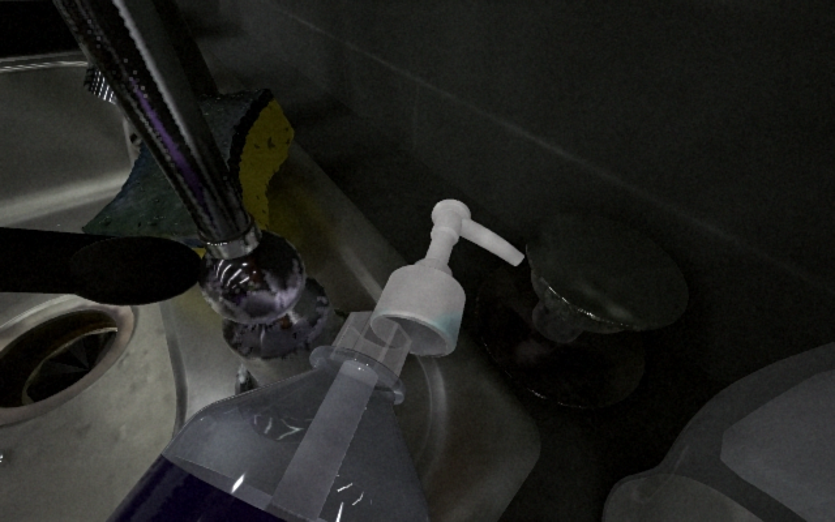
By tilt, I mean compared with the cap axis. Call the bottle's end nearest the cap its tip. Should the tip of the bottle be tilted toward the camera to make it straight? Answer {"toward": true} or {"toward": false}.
{"toward": true}

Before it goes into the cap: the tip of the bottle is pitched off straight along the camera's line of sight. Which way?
Away from the lens

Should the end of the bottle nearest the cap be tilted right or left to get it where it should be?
left

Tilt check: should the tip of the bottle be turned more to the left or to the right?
left

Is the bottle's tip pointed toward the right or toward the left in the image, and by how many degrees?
Toward the right, 3°

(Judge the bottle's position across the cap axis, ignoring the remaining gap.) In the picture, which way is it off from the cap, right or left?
left
